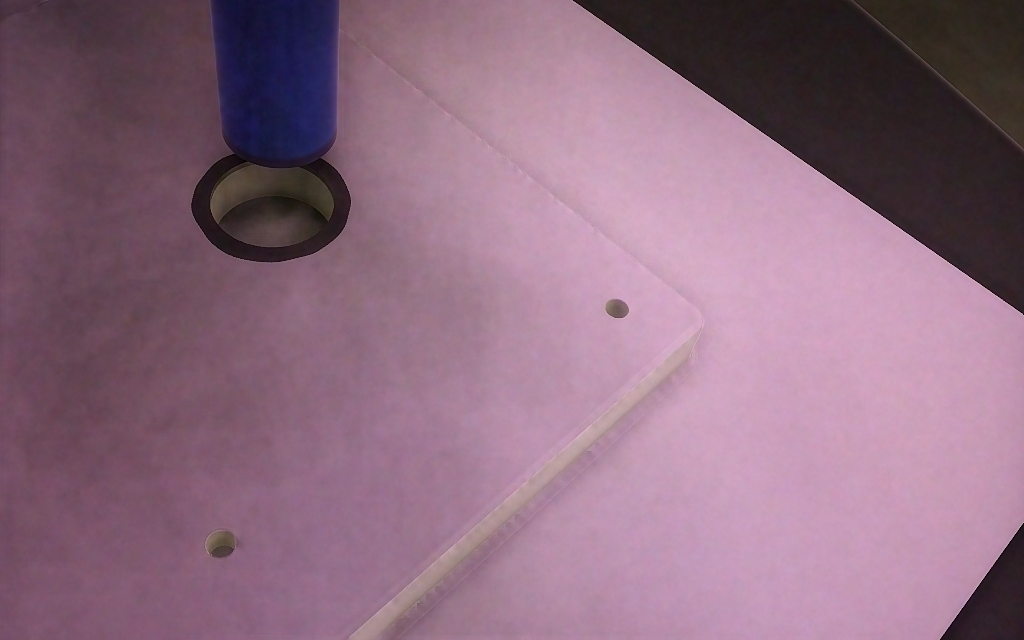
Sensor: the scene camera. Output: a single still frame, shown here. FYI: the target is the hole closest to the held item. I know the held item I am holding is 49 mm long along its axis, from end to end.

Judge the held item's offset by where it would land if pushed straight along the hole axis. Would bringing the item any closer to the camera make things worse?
No

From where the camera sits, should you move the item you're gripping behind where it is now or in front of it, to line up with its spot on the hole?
In front

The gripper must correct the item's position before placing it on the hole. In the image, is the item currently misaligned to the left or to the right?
To the right
